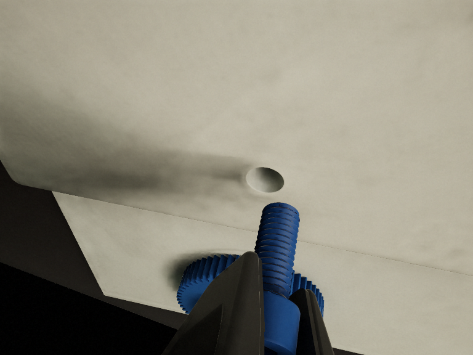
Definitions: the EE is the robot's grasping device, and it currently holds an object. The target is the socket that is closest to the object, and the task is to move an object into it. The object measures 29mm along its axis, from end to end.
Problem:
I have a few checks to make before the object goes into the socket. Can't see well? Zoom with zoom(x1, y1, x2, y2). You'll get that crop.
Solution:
zoom(170, 105, 420, 355)
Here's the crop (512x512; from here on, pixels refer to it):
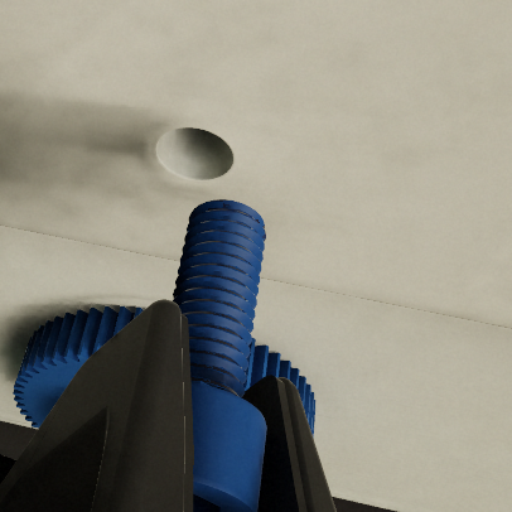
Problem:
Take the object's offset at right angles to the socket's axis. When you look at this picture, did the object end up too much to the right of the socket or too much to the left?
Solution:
right
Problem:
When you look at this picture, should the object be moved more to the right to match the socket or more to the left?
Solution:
left
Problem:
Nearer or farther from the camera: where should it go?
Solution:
farther
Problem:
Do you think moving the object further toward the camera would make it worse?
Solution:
Yes
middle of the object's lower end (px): (227, 223)
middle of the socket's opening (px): (194, 155)
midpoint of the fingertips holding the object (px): (191, 376)
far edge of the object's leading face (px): (222, 244)
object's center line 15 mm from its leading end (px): (205, 354)
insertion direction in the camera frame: [0.21, -0.74, 0.64]
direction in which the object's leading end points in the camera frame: [0.21, -0.76, 0.62]
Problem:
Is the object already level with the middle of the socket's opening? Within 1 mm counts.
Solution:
no
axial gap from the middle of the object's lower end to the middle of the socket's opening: 10.8 mm
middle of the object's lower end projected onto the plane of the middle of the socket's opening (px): (240, 147)
